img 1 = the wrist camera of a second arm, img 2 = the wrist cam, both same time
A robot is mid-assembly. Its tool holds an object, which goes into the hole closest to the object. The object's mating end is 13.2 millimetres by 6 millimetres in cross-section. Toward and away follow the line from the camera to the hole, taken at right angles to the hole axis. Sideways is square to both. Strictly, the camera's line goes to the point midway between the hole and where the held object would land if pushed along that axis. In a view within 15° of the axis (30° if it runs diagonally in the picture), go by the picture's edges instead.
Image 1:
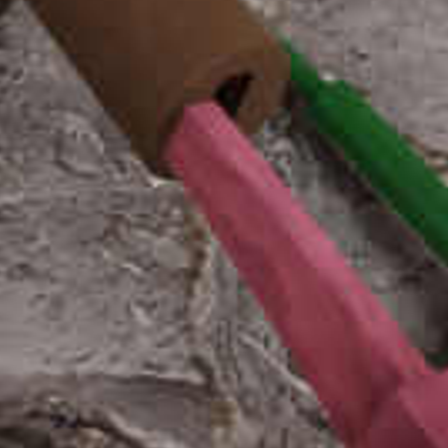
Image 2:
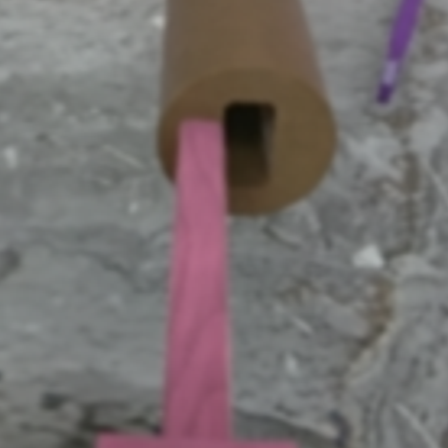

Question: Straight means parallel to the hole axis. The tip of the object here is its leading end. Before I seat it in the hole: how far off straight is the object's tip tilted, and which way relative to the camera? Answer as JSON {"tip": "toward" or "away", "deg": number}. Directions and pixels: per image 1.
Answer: {"tip": "away", "deg": 2}
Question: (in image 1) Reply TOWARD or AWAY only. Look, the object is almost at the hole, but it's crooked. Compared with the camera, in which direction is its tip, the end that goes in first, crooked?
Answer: AWAY
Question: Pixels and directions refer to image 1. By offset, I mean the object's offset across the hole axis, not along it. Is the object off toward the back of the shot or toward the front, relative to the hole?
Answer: Toward the front
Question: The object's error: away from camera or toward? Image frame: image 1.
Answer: Toward the camera.
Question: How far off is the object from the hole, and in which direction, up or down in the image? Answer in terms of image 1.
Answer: 5 mm down
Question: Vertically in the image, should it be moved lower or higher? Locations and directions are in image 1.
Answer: Higher
